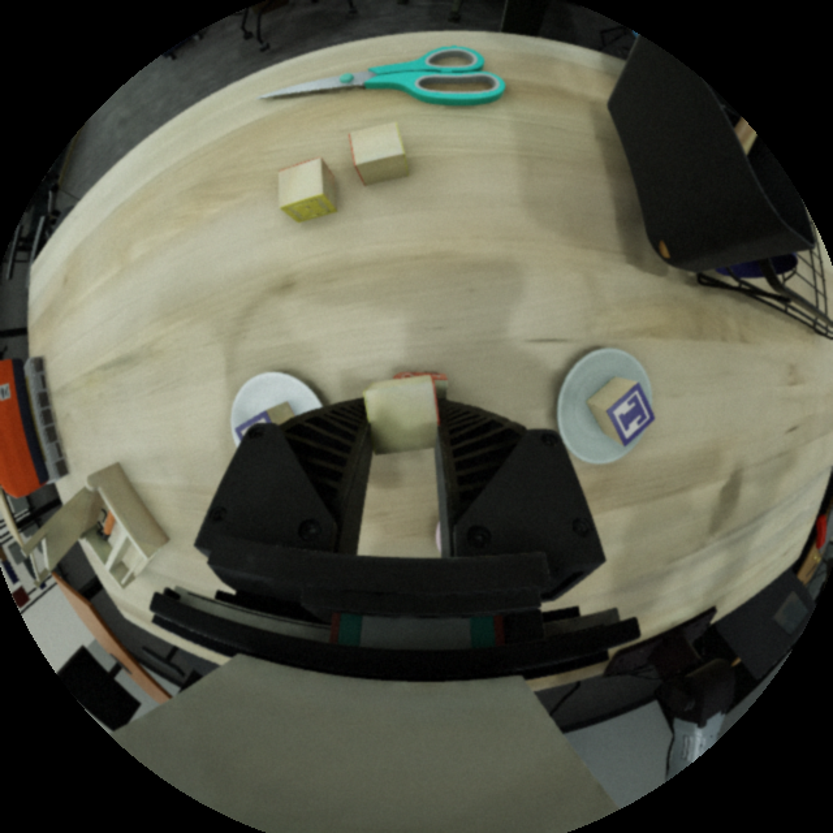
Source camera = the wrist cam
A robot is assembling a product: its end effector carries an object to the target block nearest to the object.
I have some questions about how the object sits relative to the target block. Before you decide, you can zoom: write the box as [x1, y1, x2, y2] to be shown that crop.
[340, 320, 490, 470]
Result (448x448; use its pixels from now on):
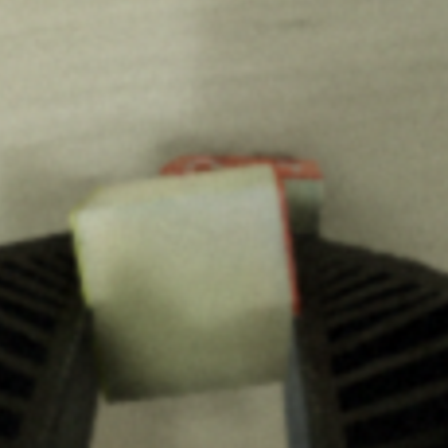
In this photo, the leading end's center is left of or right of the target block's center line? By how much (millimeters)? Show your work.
Leading end at (198, 256), target block at (238, 255)
Gap along the axis ≈ 7.2 mm
Pushed straight on, it lands at (202, 248)
Its miss has a component of 36.4 px left
Scale that way ≈ 5.55 px/mm
Offset = 36.4 / 5.55 = 6.6 mm
Answer: Left, 6.6 mm
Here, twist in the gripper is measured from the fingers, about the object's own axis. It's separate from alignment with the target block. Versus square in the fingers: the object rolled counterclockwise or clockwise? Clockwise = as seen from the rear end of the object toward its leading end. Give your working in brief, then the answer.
Across its leading end, its midline runs from (112, 268) to (284, 245)
Square in the fingers, that would run from (111, 254) to (285, 258)
So it's rolled about 9° counterclockwise
Answer: Counterclockwise
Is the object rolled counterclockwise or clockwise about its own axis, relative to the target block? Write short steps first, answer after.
Across its leading end, its midline runs from (112, 268) to (284, 245)
Matched to the target block, that would run from (111, 255) to (285, 258)
So it's rolled about 9° counterclockwise
Answer: Counterclockwise
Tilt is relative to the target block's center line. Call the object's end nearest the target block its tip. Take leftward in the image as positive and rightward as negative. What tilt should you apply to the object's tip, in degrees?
-3°
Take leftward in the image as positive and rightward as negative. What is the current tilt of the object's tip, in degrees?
3°
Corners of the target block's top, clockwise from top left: (158, 169), (323, 174), (316, 339), (157, 333)
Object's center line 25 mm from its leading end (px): (191, 291)
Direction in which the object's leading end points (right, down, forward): [0.00, -0.23, 0.97]
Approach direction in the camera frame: [0.06, -0.23, 0.97]
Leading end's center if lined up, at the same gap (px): (236, 264)
